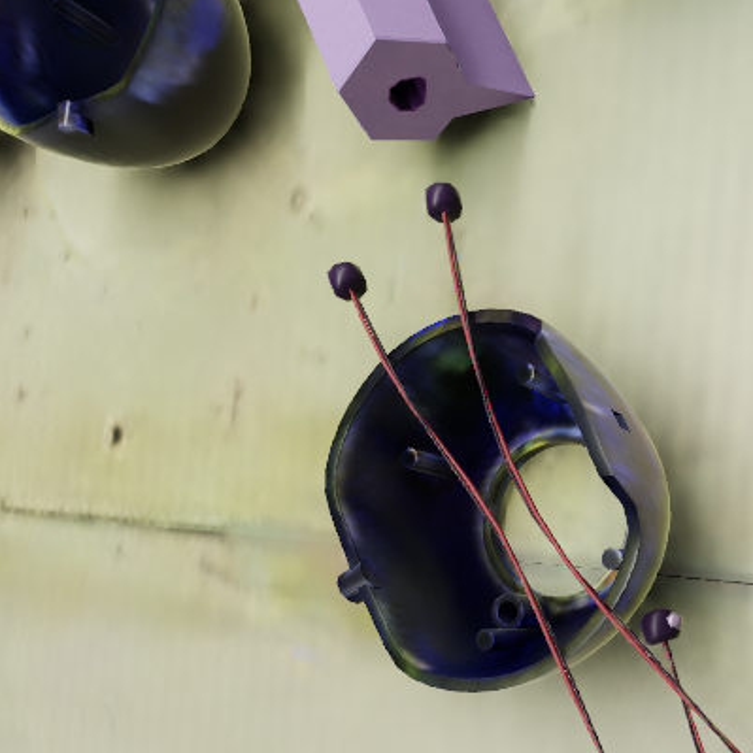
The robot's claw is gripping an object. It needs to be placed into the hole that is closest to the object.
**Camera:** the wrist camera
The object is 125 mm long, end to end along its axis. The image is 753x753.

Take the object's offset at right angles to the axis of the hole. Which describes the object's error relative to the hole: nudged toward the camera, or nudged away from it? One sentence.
It's nudged toward the camera.
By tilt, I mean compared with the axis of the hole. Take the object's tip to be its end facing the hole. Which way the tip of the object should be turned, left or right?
It should be turned to the left.
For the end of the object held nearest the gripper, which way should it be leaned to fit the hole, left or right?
right
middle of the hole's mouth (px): (407, 93)
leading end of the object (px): (656, 611)
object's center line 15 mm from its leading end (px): (685, 696)
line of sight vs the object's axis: 79 degrees
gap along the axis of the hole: 12.05 cm
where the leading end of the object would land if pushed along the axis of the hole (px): (411, 71)
